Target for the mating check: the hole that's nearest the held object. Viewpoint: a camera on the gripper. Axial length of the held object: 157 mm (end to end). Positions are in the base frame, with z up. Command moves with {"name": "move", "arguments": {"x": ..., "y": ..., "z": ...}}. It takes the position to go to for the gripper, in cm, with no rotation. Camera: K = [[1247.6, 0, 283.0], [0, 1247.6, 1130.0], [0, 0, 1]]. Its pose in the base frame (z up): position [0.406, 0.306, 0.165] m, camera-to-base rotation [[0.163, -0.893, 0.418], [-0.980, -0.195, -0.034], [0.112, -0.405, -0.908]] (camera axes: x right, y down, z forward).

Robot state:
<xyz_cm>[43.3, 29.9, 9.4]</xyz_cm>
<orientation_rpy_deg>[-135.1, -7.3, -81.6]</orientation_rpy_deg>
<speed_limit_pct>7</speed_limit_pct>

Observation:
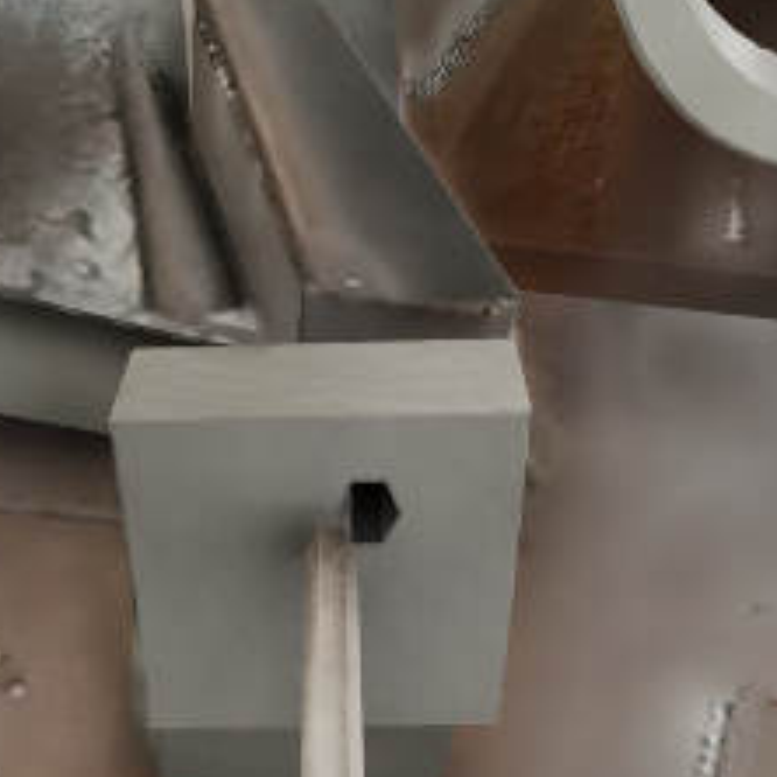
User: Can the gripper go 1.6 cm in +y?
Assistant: {"name": "move", "arguments": {"x": 43.3, "y": 31.5, "z": 9.4}}
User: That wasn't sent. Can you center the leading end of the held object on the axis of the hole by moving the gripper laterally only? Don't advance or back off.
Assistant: {"name": "move", "arguments": {"x": 43.4, "y": 29.5, "z": 9.6}}
